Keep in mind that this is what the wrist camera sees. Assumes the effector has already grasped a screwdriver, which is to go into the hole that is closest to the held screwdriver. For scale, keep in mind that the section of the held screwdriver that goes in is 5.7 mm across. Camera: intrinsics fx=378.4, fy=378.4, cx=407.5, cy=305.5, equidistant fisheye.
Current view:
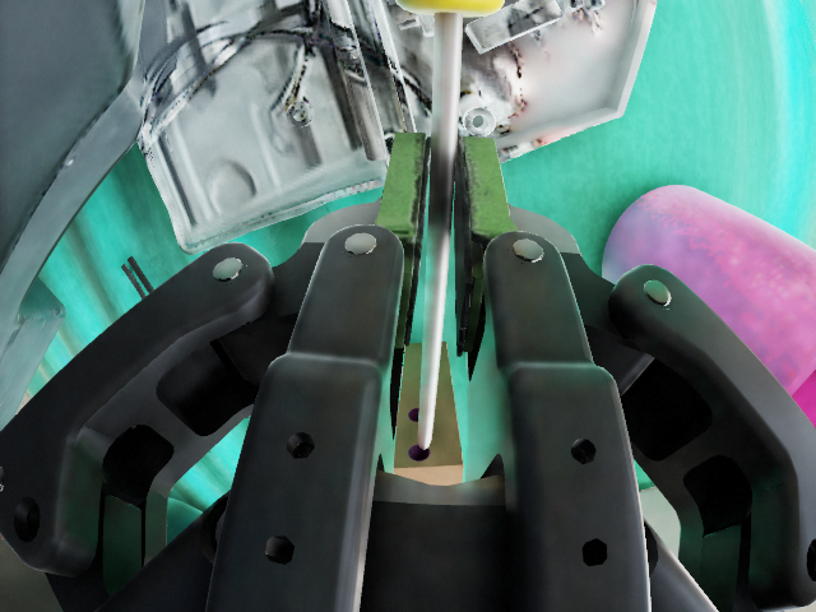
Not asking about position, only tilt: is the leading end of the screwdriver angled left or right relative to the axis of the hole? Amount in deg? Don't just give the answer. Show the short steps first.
Leading end at [423, 448]
50 mm back along its center line: [430, 369]
If it were straight, that would be at [418, 356]
The difference has a component of 11.0 px right
At about 3.03 px/mm, that's 11.0 / 3.03 = 3.6 mm
Its rear end leans asin(3.6 / 50) = 4° that way, so its leading end points left
Final answer: 4 deg left
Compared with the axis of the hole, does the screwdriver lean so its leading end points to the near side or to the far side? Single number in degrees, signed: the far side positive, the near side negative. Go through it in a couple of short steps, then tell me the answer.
Leading end at [423, 448]
50 mm back along its center line: [430, 369]
If it were straight, that would be at [418, 356]
The difference has a component of 12.3 px to the near side
At about 1.9 px/mm, that's 12.3 / 1.9 = 6.5 mm
Its rear end leans asin(6.5 / 50) = 7° that way, so its leading end points to the far side
Final answer: +7
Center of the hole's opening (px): [419, 452]
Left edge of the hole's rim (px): [409, 453]
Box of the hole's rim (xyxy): [409, 445, 429, 460]
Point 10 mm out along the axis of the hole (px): [418, 438]
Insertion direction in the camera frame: [0.06, 0.86, 0.50]
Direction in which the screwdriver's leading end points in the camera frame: [-0.01, 0.79, 0.61]
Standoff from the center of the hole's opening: 2.7 mm
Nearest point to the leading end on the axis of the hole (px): [418, 448]
